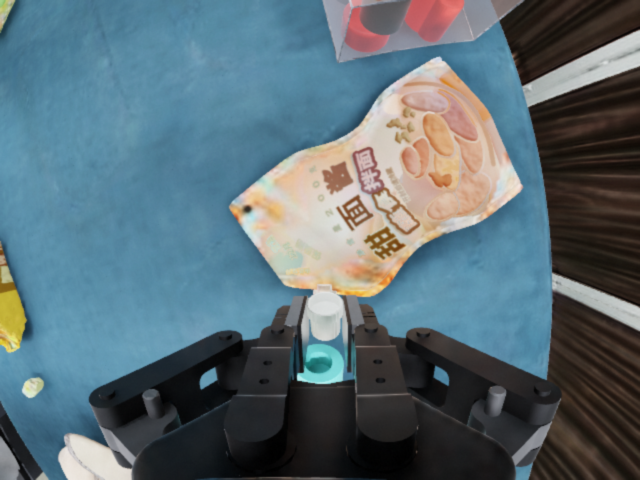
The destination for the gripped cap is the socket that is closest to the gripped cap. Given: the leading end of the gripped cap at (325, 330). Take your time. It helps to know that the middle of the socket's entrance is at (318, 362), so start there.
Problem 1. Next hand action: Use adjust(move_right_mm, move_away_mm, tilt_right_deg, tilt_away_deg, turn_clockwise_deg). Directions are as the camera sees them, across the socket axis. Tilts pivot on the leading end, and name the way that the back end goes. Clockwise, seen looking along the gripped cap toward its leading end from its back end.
adjust(-4.0, -2.8, 1, 0, 0)
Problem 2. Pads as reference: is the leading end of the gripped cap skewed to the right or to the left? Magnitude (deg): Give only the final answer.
0.0°
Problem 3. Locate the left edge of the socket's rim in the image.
(304, 362)
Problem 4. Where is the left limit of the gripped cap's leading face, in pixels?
(311, 330)
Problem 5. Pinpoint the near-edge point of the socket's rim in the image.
(318, 373)
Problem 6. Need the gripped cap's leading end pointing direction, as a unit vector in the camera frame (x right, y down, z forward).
[0.03, 0.86, 0.52]
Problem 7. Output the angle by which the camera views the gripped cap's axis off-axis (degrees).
42.8
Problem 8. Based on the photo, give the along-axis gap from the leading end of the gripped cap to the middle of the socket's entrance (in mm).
23.4
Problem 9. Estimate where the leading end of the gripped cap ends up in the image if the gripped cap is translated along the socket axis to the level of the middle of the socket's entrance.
(325, 358)
